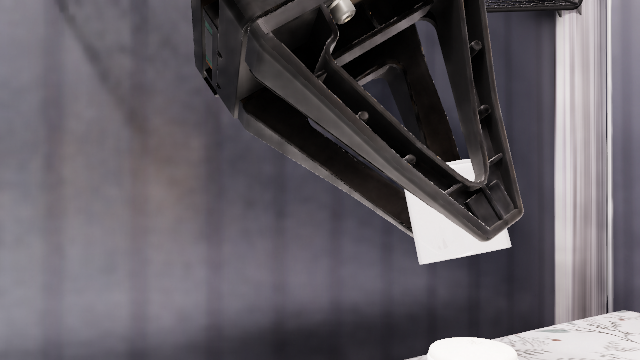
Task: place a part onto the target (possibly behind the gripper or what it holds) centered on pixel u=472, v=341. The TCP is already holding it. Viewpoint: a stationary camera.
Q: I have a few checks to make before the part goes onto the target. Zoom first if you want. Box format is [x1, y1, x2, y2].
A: [380, 160, 580, 360]
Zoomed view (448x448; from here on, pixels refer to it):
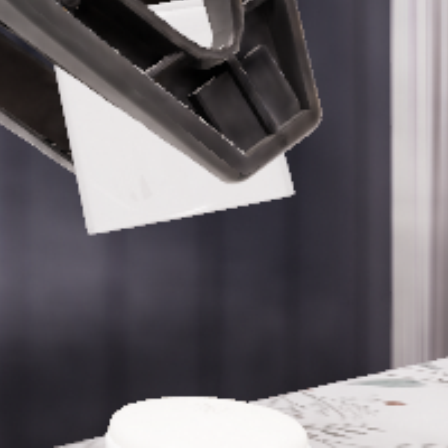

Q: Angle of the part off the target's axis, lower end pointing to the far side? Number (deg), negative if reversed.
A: -8

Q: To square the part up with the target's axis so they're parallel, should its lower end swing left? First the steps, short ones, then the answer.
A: Lower end at [189, 214]
10 mm back along its center line: [172, 137]
If it were straight, that would be at [189, 135]
The difference has a component of 17.7 px left
At about 8.08 px/mm, that's 17.7 / 8.08 = 2.2 mm
Its rear end leans asin(2.2 / 10) = 13° that way, so its lower end points right
=> Yes

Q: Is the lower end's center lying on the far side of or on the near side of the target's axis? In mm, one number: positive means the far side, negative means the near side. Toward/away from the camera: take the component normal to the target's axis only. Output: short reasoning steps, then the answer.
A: Lower end at [189, 214], target at [206, 407]
Gap along the axis ≈ 21.4 mm
Pushed straight on, it lands at [190, 384]
Its miss has a component of 22.3 px to the far side
Scale that way ≈ 2.09 px/mm
Offset = 22.3 / 2.09 = 10.7 mm
=> 10.7
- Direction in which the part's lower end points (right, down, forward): [0.18, 0.97, -0.18]
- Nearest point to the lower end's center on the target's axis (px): [205, 226]
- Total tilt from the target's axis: 15 deg
